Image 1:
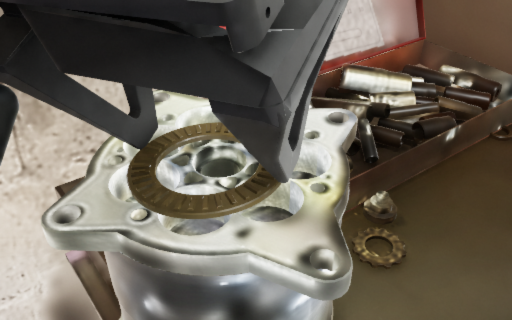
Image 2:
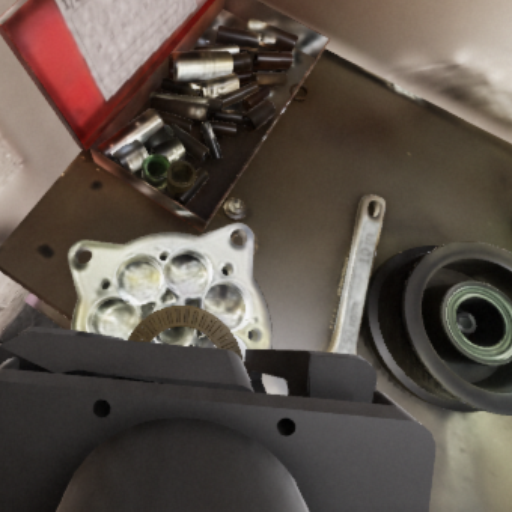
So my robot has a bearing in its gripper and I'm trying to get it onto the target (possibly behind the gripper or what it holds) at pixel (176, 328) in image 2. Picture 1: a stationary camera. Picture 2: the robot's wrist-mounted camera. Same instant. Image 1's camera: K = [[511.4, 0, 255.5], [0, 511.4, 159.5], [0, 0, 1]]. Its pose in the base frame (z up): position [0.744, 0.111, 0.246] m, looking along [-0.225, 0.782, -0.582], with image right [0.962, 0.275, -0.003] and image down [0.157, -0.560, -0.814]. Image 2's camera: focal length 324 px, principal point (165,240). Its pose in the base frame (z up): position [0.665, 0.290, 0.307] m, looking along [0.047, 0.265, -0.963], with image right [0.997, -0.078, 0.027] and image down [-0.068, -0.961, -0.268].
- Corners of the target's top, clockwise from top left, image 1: (149,87), (367,111), (348,284), (27,229)
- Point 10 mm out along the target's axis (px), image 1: (223,143)
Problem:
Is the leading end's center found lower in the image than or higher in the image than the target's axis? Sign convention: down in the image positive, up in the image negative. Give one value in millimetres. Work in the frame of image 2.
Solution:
20.7
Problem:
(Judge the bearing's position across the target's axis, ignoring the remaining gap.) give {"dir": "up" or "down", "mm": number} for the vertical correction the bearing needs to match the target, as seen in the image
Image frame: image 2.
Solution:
{"dir": "up", "mm": 20.7}
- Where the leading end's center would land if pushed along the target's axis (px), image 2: (180,365)
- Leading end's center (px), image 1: (207,166)
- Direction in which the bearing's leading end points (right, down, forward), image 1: [0.06, 0.83, 0.56]
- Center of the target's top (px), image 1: (223,161)
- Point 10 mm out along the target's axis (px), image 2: (177,328)
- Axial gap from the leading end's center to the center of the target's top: 11.6 mm
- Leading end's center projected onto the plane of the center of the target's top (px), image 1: (209,188)
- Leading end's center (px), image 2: (181,367)
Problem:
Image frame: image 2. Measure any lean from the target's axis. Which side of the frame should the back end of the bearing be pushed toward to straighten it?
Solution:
Right
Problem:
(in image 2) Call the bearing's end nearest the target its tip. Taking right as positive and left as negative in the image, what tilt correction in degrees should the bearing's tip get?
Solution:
-4°
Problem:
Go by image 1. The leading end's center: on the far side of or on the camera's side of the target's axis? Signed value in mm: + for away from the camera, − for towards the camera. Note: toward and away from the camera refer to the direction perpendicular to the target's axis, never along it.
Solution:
-19.5
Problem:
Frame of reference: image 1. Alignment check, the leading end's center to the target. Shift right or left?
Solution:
Right
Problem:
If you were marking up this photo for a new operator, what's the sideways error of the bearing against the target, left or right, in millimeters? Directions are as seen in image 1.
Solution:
Left, 7.1 mm
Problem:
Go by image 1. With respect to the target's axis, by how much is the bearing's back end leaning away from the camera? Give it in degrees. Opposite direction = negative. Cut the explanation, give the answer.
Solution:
2
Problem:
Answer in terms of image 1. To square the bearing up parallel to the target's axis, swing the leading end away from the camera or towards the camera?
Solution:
Away
